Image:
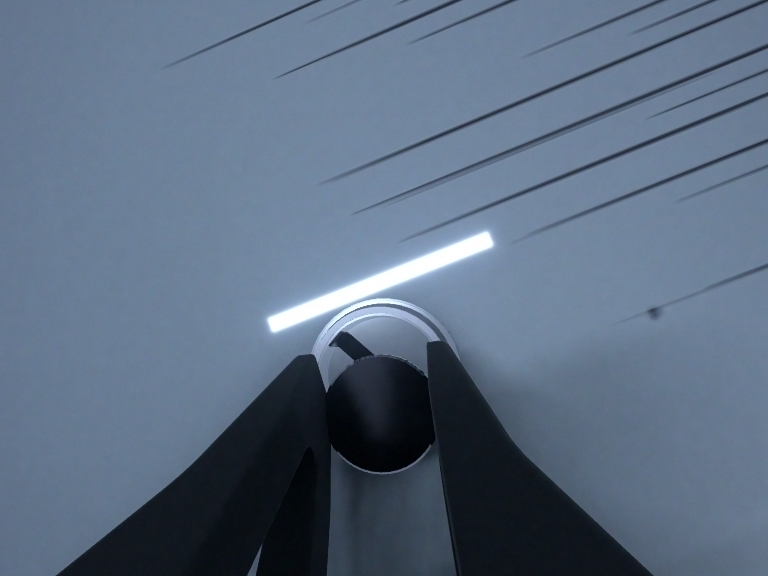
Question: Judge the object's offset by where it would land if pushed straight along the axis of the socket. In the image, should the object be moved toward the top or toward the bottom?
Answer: Top
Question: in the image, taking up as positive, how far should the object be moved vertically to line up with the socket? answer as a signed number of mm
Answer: +5.7 mm
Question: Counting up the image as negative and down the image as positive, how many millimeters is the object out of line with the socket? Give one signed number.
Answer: +5.7 mm
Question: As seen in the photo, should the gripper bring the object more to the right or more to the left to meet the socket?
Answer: It should bring it more to the left.
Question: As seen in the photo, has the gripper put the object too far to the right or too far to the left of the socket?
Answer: It has put it too far to the right.
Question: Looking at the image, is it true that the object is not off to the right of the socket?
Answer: No
